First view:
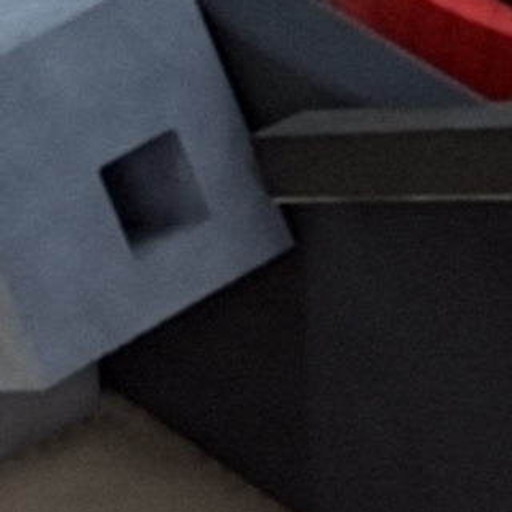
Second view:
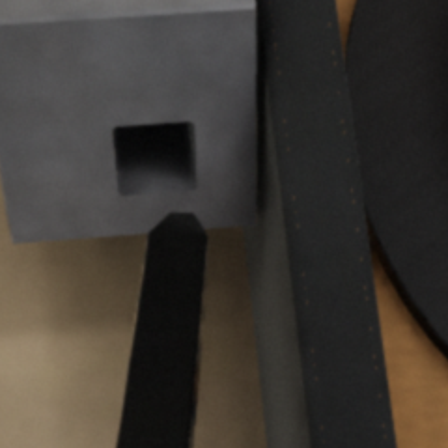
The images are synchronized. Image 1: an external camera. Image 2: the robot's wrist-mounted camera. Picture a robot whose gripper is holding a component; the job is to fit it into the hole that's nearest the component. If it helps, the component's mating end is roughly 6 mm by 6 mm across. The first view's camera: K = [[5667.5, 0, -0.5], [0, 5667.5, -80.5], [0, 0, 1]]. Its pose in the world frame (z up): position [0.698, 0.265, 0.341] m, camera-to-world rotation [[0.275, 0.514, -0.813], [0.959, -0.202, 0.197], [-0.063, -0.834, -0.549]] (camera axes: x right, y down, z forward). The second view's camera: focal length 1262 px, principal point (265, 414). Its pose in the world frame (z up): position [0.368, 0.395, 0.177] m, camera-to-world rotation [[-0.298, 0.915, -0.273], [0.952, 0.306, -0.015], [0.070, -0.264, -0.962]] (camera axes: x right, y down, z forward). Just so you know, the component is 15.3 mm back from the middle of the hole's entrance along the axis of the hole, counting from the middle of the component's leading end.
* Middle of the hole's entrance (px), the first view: (155, 194)
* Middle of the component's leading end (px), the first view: (258, 157)
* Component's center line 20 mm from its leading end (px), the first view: (362, 153)
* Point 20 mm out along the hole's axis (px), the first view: (282, 184)
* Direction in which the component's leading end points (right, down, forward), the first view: [-0.39, 0.05, 0.92]
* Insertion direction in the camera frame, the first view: [-0.52, 0.08, 0.85]
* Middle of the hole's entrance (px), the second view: (155, 159)
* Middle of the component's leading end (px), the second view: (182, 222)
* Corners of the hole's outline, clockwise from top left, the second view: (111, 127), (194, 121), (197, 190), (118, 196)
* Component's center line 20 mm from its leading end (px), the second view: (167, 345)
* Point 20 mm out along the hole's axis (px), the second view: (169, 266)
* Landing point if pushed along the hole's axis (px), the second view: (170, 143)
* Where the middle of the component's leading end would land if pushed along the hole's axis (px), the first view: (162, 165)
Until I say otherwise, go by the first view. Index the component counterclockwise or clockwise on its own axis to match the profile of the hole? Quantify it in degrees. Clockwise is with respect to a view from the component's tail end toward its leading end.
Counterclockwise, 2°
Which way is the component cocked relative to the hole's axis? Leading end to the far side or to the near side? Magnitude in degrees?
Far side, 9°
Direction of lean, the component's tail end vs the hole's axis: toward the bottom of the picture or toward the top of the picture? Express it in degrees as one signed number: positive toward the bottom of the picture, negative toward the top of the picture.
1
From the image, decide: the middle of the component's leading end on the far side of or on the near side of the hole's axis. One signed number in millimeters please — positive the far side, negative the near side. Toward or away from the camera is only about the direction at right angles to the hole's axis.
1
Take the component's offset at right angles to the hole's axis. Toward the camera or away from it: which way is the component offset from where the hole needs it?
Away
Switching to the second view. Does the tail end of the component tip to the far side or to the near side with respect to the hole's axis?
Near side
